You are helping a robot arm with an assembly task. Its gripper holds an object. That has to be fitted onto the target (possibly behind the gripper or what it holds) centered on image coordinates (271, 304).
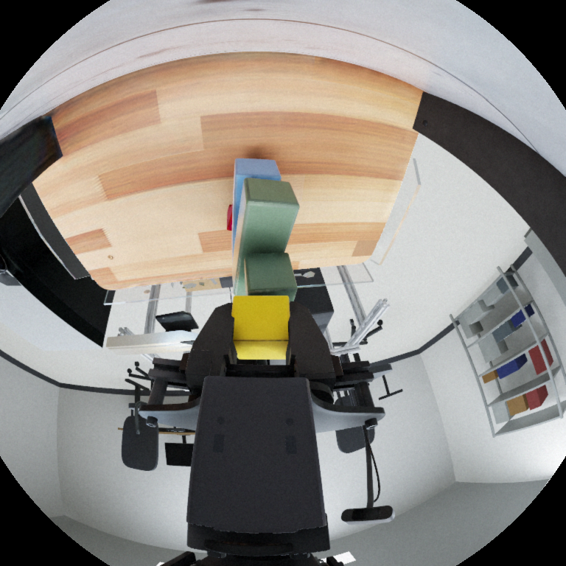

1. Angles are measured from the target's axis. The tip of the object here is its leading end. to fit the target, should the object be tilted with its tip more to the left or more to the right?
left
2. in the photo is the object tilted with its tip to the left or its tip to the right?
right
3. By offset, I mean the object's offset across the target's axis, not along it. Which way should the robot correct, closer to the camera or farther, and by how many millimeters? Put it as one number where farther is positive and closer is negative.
+4 mm
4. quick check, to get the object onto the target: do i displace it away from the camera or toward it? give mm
away from the camera, 4 mm
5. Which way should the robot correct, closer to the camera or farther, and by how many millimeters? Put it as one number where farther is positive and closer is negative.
+4 mm
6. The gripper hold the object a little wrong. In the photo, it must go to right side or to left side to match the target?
Right side
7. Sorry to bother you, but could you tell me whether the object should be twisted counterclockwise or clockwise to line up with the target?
Clockwise
